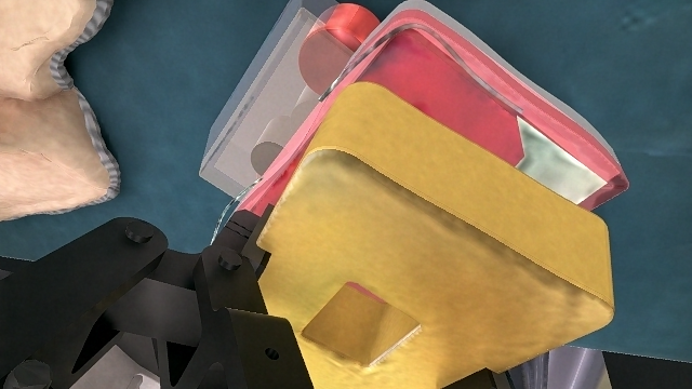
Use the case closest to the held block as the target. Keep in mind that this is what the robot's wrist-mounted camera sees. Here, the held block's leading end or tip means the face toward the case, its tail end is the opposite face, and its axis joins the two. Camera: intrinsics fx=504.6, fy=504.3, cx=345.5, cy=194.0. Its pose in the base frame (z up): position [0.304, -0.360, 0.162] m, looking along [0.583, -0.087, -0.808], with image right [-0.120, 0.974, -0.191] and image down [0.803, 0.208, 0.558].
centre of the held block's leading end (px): (378,262)
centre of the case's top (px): (382,231)
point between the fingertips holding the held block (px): (361,287)
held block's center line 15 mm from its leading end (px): (365,303)
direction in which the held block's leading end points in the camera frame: [0.29, -0.69, 0.67]
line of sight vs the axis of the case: 39.0 degrees
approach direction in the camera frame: [0.19, -0.56, 0.81]
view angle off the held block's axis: 54.2 degrees
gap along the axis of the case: 16.2 mm
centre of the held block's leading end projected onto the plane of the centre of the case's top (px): (384,229)
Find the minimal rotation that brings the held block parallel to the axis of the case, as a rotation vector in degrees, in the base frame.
[-5, -11, 0]
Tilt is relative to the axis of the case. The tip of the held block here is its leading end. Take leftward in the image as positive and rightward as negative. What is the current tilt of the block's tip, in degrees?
-4.6°
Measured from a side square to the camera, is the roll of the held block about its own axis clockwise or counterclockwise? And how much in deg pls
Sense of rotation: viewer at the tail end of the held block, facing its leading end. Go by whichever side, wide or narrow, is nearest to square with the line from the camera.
17.5 degrees clockwise
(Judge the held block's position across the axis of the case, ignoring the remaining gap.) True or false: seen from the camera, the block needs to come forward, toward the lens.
False
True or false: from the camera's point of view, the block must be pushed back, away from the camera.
True
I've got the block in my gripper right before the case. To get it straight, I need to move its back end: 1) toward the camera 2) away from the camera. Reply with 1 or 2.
1
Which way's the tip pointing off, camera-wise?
Toward the camera.
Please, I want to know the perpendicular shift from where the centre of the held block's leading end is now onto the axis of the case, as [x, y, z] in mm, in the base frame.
[0.8, -0.6, 0.0]
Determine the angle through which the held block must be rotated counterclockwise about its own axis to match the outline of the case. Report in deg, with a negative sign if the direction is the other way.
-7.7
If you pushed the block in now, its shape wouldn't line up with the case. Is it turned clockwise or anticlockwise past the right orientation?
It's turned anticlockwise past it.
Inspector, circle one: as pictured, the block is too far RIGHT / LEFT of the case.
Right
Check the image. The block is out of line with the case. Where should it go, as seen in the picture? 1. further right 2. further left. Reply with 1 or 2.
2
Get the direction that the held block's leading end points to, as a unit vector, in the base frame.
[-0.20, 0.08, -0.98]
